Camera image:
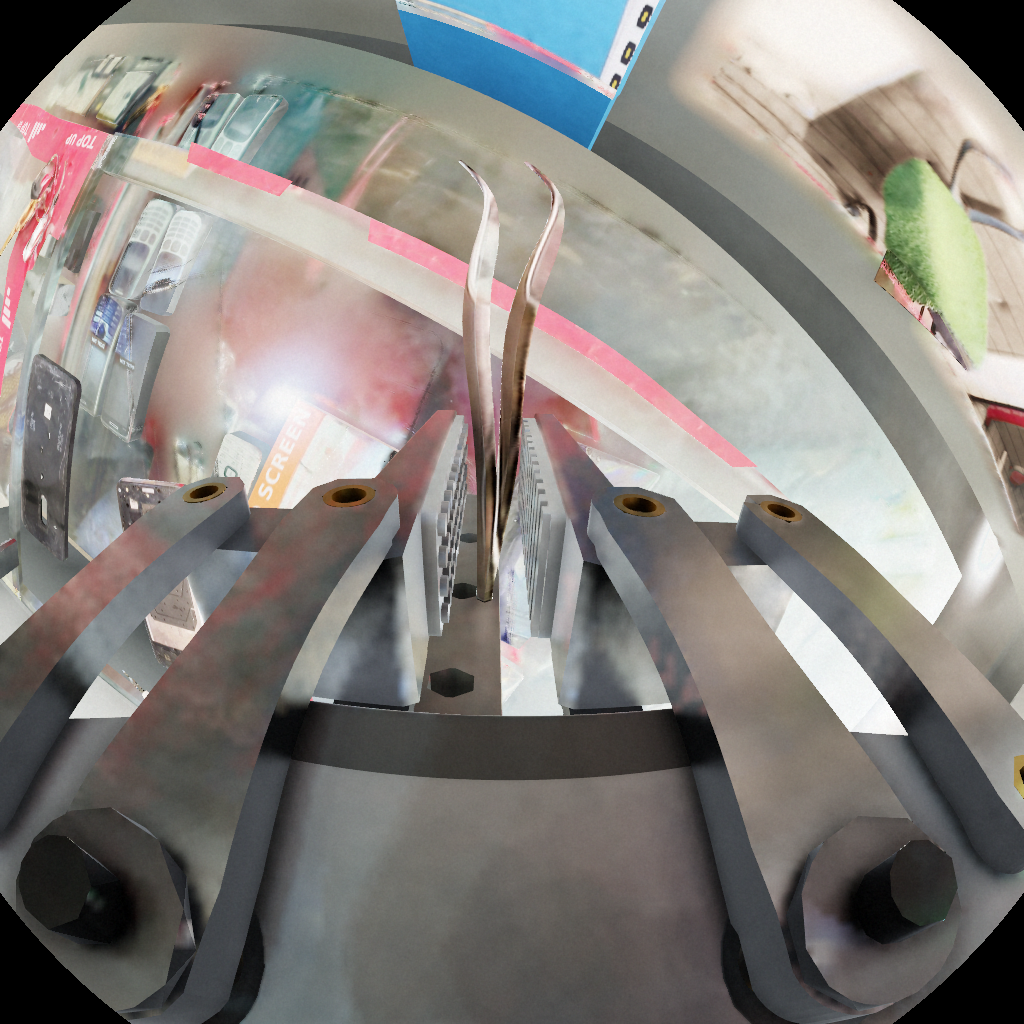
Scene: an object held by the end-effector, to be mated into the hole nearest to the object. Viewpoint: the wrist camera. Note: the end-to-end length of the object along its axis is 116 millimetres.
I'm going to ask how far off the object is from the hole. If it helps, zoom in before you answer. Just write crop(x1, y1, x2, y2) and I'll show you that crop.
crop(400, 470, 570, 640)
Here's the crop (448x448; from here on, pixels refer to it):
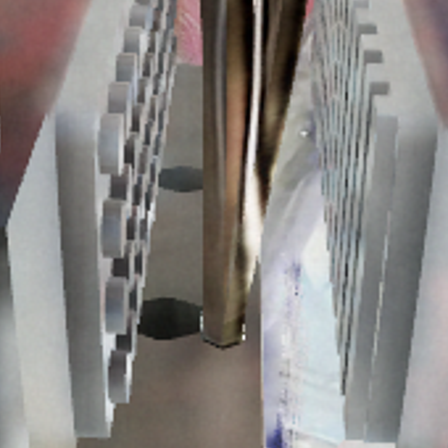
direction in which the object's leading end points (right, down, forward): [-0.09, 0.87, 0.49]

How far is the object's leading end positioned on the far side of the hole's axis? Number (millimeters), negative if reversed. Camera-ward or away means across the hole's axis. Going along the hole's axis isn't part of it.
-6
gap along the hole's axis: 1 mm

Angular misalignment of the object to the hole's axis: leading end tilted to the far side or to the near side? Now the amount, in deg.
10° to the far side
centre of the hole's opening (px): [164, 318]
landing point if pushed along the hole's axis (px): [221, 344]

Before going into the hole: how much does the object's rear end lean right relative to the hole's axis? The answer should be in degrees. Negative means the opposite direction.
1
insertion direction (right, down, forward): [-0.06, 0.94, 0.32]
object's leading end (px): [221, 335]
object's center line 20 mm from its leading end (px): [231, 188]
